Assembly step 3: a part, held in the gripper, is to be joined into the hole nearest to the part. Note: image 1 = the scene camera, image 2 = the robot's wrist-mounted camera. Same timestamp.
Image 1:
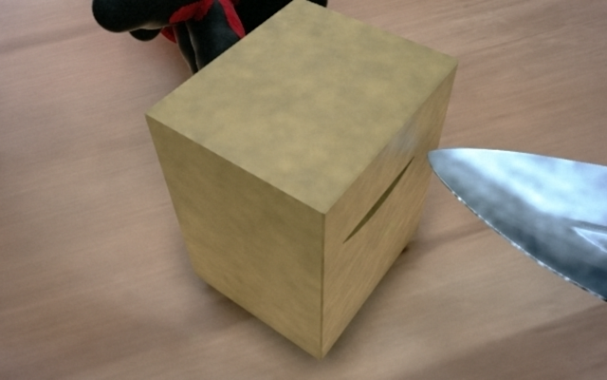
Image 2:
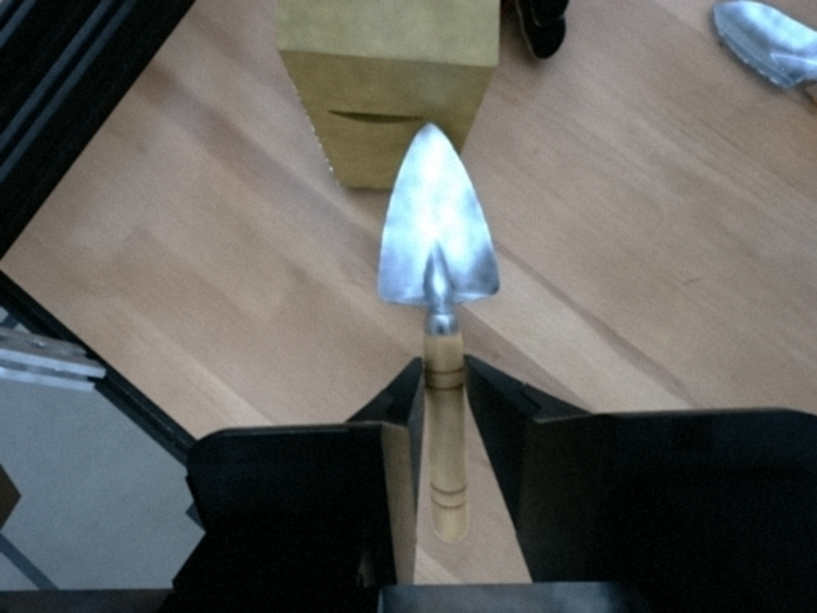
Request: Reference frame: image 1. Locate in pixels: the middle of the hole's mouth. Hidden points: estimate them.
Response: (380, 202)
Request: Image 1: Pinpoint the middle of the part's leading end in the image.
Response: (427, 153)
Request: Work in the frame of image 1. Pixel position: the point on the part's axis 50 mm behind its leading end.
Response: (591, 229)
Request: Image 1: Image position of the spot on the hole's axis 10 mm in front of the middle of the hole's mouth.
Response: (410, 218)
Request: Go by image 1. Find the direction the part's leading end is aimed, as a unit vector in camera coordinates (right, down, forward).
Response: [-0.86, -0.44, 0.27]
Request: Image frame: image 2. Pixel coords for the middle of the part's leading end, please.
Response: (429, 122)
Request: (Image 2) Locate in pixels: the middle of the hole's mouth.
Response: (376, 118)
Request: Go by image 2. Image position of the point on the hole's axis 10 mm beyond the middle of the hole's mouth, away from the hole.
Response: (375, 142)
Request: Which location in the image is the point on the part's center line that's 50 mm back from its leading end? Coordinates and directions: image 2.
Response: (435, 247)
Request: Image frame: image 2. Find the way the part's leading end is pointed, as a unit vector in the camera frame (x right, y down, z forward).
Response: [-0.06, -1.00, -0.07]
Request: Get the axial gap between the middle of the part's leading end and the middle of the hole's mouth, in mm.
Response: 3.2 mm
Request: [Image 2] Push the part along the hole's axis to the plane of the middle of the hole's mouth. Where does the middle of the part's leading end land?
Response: (429, 115)
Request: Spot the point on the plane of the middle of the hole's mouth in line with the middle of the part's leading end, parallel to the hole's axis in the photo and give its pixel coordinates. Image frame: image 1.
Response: (418, 149)
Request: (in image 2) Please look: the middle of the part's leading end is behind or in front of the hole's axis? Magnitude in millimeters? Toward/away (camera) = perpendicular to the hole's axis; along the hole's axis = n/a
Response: In front, 3.5 mm
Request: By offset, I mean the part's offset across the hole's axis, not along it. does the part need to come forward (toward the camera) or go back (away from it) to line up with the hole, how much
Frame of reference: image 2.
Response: back, 3.5 mm
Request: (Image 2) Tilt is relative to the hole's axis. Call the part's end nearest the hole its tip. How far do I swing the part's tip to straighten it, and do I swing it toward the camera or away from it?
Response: 5°, away from the camera
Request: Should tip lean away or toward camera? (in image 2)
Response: away
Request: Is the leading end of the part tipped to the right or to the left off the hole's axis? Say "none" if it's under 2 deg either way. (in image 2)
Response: Left
